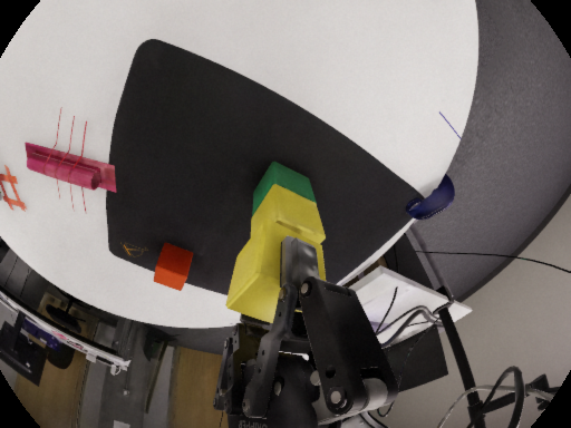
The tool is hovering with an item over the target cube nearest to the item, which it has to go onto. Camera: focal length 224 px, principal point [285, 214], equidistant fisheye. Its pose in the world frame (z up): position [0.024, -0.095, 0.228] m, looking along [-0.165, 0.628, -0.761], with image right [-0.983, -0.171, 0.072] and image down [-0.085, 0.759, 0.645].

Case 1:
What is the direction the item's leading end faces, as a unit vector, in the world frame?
[-0.11, 0.04, -0.99]
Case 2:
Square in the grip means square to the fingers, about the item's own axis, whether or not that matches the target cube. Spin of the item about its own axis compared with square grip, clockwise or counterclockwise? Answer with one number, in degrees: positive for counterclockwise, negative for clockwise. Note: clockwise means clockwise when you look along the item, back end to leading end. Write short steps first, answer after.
Across its leading end, its midline runs from [250, 237] to [303, 262]
Square in the fingers, that would run from [250, 237] to [304, 262]
So it's rolled about 0°
=> 0
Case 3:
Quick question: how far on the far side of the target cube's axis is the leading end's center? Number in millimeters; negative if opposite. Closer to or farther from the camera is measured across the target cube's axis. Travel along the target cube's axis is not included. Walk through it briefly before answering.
Leading end at [278, 250], target cube at [287, 247]
Gap along the axis ≈ 12.3 mm
Pushed straight on, it lands at [277, 239]
Its miss has a component of 8.8 px towards the camera
Scale that way ≈ 0.8 px/mm
Offset = 8.8 / 0.8 = 11.0 mm
=> -11.0
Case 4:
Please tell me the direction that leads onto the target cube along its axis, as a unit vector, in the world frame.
[0.00, 0.00, -1.00]
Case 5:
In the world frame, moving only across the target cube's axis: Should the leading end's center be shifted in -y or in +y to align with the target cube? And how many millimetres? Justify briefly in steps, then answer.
Move right ≈ 7.4 mm, along [-0.98, -0.22, 0.00]
Move away from the camera ≈ 11.0 mm, along [-0.22, 0.98, 0.00]
y: 7.4 × -0.22 + 11.0 × 0.98 = 9.2 mm
=> 9.2 mm +y
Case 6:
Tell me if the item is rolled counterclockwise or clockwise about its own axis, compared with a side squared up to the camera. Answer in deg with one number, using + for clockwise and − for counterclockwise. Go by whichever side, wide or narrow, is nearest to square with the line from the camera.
28
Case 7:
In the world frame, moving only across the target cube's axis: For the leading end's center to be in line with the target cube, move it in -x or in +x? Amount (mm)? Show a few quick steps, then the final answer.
Move right ≈ 7.4 mm, along [-0.98, -0.22, 0.00]
Move away from the camera ≈ 11.0 mm, along [-0.22, 0.98, 0.00]
x: 7.4 × -0.98 + 11.0 × -0.22 = -9.7 mm
=> 9.7 mm -x
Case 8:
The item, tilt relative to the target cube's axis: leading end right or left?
right
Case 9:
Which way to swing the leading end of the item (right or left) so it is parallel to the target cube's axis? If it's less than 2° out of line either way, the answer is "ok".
left
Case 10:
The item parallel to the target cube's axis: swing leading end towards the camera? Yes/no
yes
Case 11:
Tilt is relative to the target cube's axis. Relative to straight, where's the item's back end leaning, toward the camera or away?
It's leaning toward the camera.
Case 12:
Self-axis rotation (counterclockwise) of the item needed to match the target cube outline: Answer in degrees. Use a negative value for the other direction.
1
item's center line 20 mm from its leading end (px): [276, 270]
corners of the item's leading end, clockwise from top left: [266, 216], [322, 244], [287, 277], [237, 255]
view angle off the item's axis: 47°
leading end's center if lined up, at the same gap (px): [288, 258]
